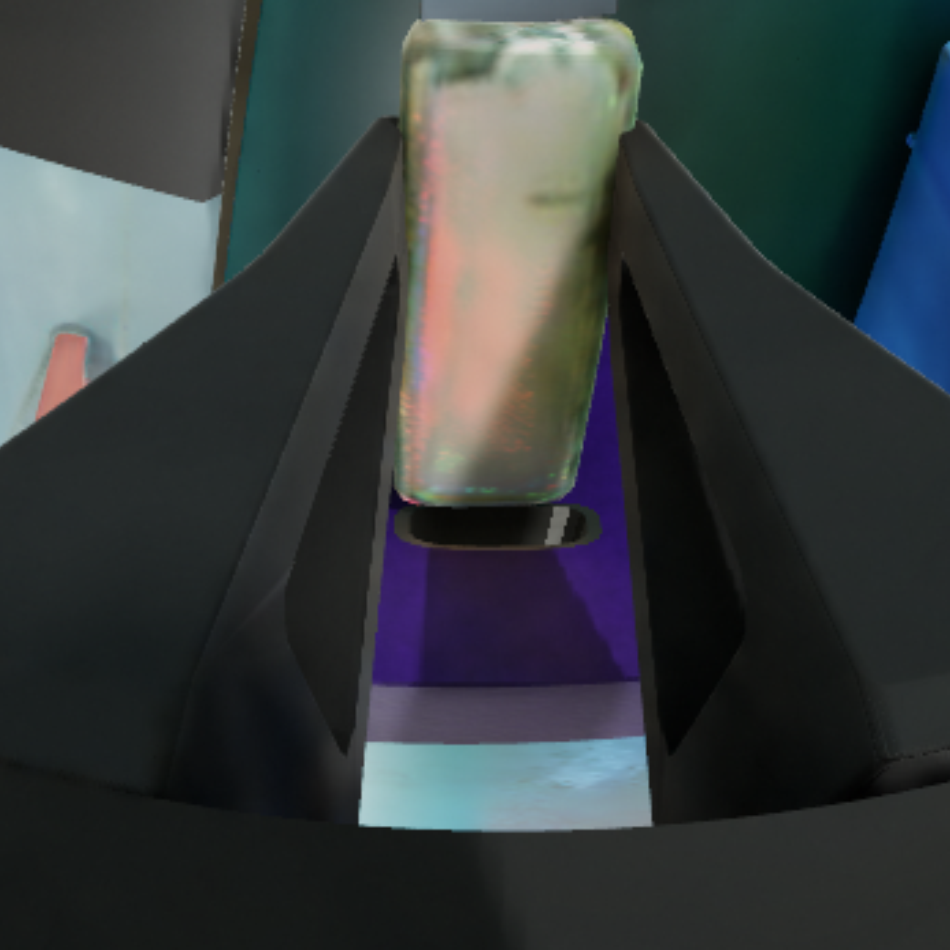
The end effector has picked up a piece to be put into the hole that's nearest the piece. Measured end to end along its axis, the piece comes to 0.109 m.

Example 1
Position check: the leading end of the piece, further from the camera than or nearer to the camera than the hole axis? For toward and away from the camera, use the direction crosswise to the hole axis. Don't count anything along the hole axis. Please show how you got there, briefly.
Leading end at (482, 493), hole at (498, 525)
Gap along the axis ≈ 6.1 mm
Pushed straight in, it lands at (479, 514)
Its miss has a component of 8.2 px further from the camera
Scale that way ≈ 5.63 px/mm
Offset = 8.2 / 5.63 = 1.5 mm
Answer: further
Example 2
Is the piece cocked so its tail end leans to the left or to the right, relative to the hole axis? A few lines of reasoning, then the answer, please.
Leading end at (482, 493)
50 mm back along its center line: (504, 239)
If it were straight, that would be at (516, 247)
The difference has a component of 13.6 px to the left
At about 9.27 px/mm, that's 13.6 / 9.27 = 1.5 mm
Its tail end leans asin(1.5 / 50) = 2° that way, so its leading end points to the right
Answer: left
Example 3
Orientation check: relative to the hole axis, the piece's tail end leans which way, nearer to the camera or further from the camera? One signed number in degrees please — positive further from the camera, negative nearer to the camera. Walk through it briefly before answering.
Leading end at (482, 493)
50 mm back along its center line: (504, 239)
If it were straight, that would be at (516, 247)
The difference has a component of 6.5 px further from the camera
At about 6.23 px/mm, that's 6.5 / 6.23 = 1.0 mm
Its tail end leans asin(1.0 / 50) = 1° that way, so its leading end points nearer to the camera
Answer: 1
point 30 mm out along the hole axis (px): (519, 405)
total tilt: 2°
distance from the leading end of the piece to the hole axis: 3.3 mm
